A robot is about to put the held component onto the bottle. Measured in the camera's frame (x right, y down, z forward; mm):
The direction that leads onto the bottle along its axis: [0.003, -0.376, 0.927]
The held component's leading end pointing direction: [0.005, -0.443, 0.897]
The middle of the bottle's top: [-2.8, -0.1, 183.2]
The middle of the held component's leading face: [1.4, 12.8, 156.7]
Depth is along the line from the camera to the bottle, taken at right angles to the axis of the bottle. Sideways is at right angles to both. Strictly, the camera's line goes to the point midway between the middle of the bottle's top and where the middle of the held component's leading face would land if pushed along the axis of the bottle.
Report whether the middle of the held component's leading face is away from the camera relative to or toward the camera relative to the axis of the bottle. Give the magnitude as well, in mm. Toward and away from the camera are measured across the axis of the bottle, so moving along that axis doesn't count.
2 mm away
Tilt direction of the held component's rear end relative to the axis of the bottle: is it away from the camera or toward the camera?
Away
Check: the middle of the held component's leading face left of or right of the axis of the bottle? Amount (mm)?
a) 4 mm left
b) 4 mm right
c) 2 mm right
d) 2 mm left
b
